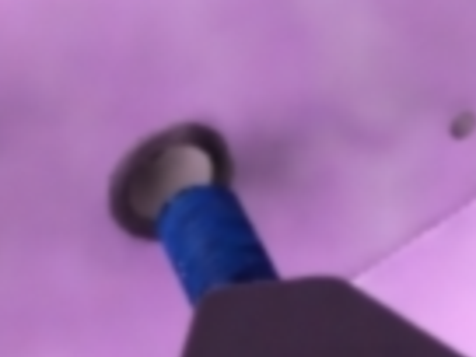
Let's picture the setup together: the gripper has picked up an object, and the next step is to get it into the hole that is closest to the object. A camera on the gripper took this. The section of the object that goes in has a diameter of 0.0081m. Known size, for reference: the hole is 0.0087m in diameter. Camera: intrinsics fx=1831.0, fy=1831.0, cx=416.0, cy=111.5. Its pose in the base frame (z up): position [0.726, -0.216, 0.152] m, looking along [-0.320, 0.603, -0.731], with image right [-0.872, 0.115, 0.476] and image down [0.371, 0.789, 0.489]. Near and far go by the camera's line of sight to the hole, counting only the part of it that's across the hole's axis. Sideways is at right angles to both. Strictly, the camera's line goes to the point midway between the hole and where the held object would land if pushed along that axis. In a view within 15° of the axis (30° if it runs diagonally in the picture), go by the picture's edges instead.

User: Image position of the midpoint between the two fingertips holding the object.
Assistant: [296, 342]

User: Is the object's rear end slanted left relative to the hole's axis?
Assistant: Yes

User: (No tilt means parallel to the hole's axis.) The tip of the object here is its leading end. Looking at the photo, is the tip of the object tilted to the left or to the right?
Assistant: To the right.

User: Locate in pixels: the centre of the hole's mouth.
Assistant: [172, 184]

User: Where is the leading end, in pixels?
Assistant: [198, 216]

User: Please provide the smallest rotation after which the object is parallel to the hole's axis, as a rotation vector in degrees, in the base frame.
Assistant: [1, -6, 0]

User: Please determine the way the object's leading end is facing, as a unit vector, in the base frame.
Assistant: [-0.11, -0.01, -0.99]

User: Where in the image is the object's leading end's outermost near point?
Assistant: [177, 188]

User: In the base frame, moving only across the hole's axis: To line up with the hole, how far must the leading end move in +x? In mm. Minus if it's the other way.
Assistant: -0.4

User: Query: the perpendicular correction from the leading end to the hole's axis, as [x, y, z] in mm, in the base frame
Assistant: [-0.4, 2.1, 0.0]

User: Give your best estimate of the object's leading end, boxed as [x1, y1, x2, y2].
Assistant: [155, 180, 240, 251]

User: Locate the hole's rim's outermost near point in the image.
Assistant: [150, 155]

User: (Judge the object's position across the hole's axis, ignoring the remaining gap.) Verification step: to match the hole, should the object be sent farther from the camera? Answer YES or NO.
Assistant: YES

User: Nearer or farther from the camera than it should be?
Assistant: nearer

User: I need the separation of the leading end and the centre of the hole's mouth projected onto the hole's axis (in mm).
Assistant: 8.5

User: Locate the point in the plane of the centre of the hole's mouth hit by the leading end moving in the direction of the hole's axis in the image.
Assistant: [163, 169]
